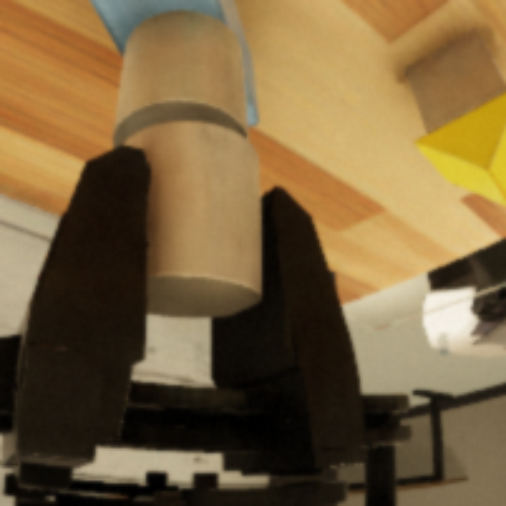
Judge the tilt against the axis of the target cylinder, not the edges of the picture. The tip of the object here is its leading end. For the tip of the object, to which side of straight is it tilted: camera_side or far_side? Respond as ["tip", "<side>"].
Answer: ["tip", "camera_side"]
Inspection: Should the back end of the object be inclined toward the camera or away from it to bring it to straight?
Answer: The back end should be inclined 6° toward the camera.
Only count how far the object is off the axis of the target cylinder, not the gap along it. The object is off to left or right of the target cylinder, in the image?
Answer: Right
